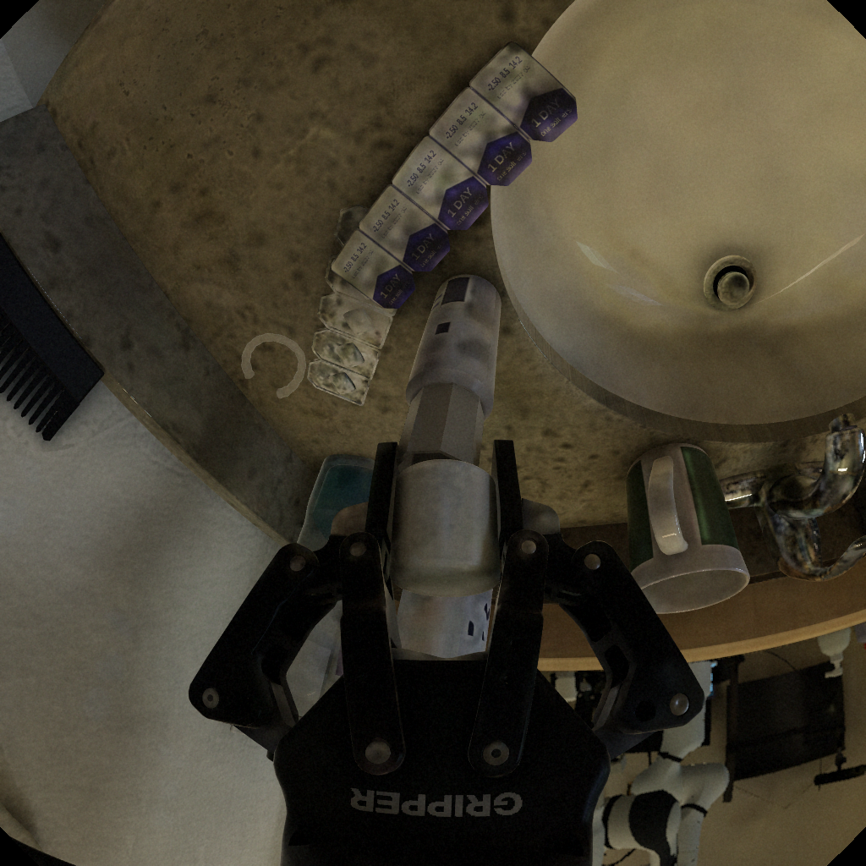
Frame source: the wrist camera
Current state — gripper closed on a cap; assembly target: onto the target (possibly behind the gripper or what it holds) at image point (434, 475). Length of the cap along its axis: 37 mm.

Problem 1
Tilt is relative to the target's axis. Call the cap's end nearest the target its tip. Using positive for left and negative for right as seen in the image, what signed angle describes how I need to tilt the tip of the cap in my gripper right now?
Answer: -7°
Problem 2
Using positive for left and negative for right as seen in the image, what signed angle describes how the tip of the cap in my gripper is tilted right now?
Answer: 7°
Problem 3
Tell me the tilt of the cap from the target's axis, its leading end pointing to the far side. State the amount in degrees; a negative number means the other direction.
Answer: 0
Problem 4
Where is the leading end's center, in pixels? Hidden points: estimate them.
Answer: [445, 484]
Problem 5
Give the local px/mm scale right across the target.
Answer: 2.8
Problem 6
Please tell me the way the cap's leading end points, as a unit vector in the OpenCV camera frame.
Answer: [0.04, -0.77, 0.63]
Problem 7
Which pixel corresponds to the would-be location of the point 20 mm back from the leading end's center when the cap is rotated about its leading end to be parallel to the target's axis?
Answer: [436, 535]
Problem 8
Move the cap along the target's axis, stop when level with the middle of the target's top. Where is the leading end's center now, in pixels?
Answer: [446, 480]
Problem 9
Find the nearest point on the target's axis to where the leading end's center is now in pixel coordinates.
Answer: [433, 480]
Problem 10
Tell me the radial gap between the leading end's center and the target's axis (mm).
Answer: 4.7
